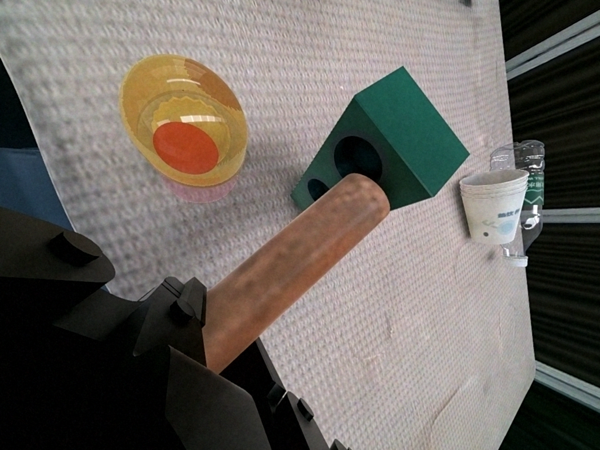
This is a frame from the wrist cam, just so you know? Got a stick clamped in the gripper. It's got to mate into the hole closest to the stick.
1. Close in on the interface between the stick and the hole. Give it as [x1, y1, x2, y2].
[200, 80, 480, 360]
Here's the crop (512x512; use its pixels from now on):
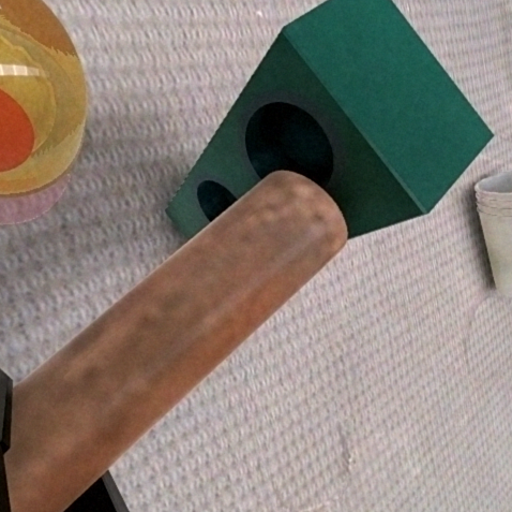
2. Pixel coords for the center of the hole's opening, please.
(284, 154)
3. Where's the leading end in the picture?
(302, 213)
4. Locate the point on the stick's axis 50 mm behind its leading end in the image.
(151, 346)
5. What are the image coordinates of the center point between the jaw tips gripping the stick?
(12, 462)
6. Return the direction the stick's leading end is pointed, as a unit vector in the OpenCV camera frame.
[0.75, -0.64, 0.16]
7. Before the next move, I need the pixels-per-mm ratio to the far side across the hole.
2.9
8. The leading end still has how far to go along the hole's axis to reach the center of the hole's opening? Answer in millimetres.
9 mm
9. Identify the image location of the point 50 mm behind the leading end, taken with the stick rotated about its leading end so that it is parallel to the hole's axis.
(155, 351)
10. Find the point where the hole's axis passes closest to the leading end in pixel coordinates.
(262, 173)
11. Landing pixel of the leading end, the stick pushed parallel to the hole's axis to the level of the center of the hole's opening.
(324, 192)
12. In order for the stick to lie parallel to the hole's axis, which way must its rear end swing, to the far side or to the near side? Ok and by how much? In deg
near side, 9°
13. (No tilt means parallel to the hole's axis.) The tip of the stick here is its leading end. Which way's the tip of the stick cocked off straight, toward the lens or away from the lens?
Toward
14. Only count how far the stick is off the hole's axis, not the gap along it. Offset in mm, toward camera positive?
1 mm
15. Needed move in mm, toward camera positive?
-1 mm
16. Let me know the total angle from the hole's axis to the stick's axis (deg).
9°
